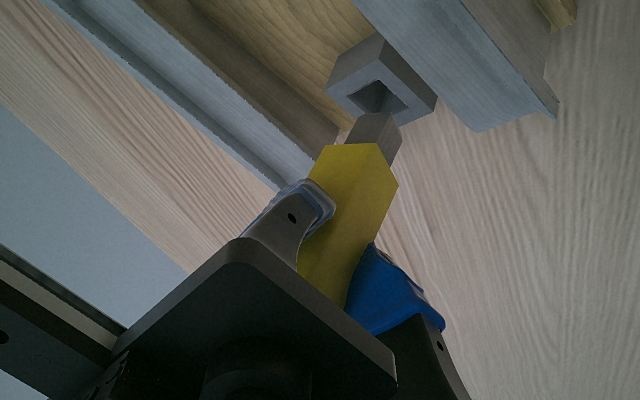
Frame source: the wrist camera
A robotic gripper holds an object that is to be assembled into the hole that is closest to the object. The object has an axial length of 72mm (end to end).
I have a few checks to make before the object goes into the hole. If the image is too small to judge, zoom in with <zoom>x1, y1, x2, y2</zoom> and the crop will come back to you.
<zoom>270, 50, 510, 290</zoom>
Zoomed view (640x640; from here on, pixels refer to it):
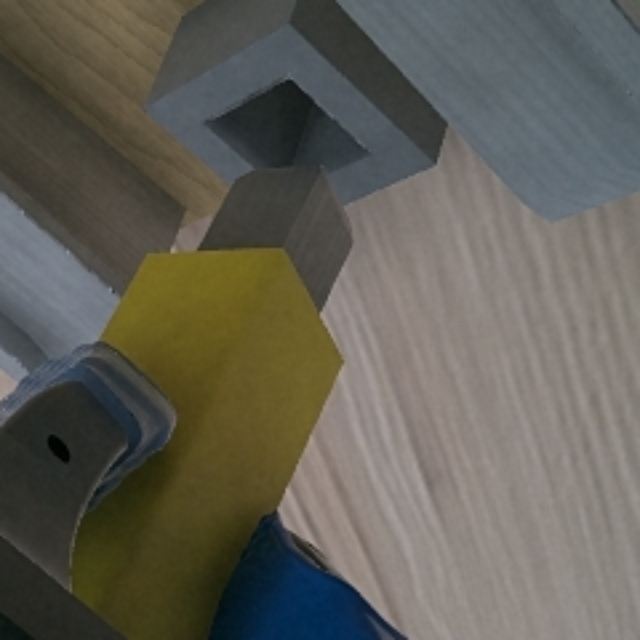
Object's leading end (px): (302, 195)
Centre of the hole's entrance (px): (285, 137)
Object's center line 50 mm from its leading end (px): (138, 516)
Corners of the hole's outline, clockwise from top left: (206, 123), (287, 78), (366, 153), (284, 191)
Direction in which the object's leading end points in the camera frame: [0.41, -0.76, 0.51]
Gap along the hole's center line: 10.5 mm
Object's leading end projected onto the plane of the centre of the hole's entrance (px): (323, 133)
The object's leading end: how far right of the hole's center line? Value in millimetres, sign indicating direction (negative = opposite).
4.4
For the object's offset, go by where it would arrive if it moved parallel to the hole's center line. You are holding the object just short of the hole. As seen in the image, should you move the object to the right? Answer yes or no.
No
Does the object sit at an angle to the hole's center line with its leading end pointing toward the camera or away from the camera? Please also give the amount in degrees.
Away, 1.8°
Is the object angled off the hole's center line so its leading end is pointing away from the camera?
Yes
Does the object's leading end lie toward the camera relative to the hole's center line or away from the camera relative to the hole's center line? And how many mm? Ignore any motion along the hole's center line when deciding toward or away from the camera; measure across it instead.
Toward, 3.1 mm
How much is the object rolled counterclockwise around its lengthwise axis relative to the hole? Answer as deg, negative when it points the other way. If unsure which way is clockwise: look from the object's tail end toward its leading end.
-19.2
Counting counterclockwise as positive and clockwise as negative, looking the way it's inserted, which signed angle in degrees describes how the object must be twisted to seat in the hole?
19.2°
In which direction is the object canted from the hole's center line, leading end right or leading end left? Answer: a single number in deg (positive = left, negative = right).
-6.5
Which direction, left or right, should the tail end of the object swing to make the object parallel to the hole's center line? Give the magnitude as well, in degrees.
Right, 6.5°
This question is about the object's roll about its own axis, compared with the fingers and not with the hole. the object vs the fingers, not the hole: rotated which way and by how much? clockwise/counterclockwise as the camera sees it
clockwise, 21.5°
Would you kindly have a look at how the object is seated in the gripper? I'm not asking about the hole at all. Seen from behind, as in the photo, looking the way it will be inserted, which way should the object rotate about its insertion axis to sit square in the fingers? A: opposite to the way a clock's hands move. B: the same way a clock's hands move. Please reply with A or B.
A
